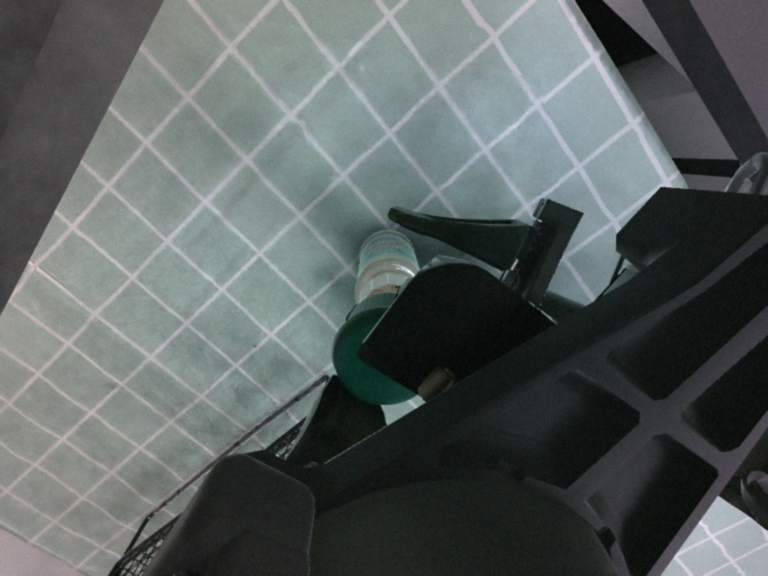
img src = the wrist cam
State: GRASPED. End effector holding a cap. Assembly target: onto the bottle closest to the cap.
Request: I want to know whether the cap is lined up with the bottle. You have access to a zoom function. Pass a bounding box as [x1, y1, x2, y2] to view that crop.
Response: [320, 260, 460, 400]
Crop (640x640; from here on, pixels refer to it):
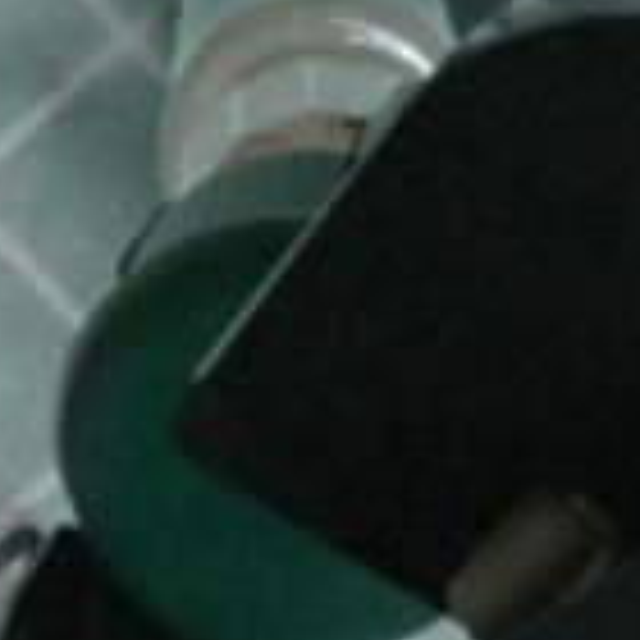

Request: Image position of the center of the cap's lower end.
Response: (313, 330)

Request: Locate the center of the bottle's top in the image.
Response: (329, 250)

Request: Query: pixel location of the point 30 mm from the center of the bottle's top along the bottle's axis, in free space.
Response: (343, 399)

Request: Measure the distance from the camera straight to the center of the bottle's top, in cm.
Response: 17.1 cm

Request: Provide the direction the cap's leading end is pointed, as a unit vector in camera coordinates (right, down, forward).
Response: [0.05, -0.31, 0.95]

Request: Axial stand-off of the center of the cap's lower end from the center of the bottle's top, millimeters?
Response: 21.2 mm

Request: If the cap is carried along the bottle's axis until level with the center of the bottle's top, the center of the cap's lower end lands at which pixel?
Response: (306, 232)

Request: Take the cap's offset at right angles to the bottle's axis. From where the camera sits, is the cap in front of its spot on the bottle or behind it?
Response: in front

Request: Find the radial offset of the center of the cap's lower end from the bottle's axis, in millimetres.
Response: 2.9 mm

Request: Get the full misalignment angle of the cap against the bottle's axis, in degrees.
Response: 4°
